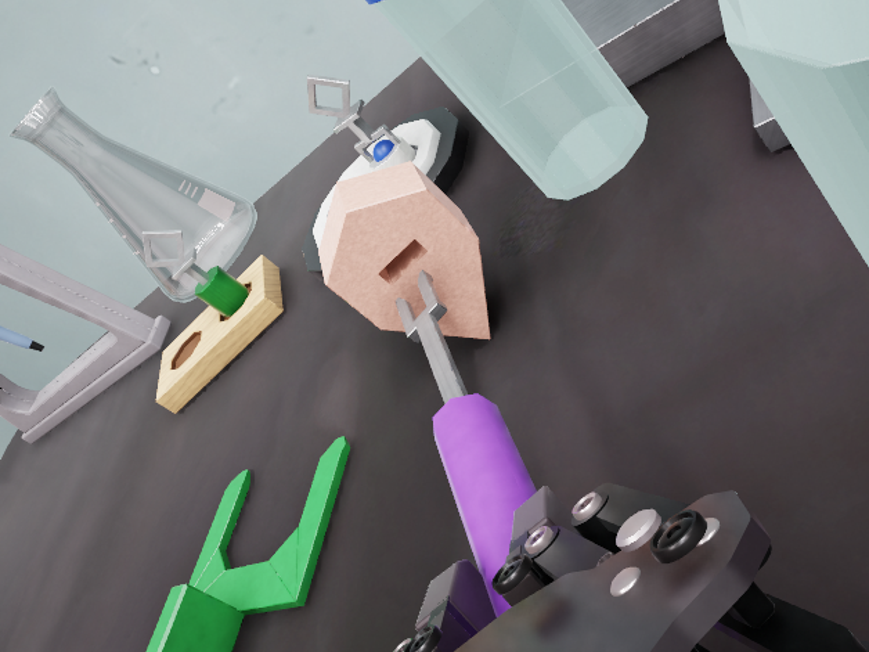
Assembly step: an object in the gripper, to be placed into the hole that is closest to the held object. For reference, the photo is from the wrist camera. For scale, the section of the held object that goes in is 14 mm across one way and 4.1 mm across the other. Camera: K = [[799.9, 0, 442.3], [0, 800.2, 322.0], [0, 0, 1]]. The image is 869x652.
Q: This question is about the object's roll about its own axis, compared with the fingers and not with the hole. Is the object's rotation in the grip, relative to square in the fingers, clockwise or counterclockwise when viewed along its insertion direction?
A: Counterclockwise

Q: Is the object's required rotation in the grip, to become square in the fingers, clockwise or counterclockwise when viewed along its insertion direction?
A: Clockwise

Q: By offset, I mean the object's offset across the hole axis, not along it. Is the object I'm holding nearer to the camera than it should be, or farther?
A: It's farther than it should be.

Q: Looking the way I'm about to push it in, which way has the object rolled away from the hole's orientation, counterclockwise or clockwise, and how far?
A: Counterclockwise, 6.5°.

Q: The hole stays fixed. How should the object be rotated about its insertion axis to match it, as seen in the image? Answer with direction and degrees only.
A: clockwise 6.5 degrees

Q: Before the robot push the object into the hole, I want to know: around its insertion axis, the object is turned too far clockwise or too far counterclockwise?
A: Too far counterclockwise
